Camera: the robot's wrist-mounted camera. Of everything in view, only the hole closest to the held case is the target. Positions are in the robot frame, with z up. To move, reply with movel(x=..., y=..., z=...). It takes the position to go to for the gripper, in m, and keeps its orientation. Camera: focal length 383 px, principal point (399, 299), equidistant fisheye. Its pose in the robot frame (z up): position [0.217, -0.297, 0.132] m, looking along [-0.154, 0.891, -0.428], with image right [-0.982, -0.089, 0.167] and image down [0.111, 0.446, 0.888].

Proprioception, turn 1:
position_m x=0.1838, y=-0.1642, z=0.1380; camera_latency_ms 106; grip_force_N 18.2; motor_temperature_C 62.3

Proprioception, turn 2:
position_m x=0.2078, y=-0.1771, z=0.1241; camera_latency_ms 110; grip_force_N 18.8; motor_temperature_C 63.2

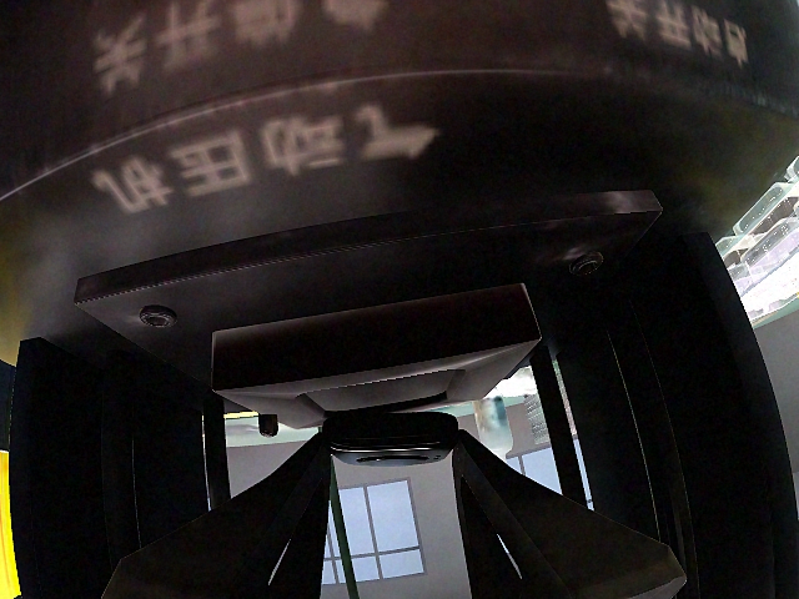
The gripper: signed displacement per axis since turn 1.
x=0.0240, y=-0.0129, z=-0.0139
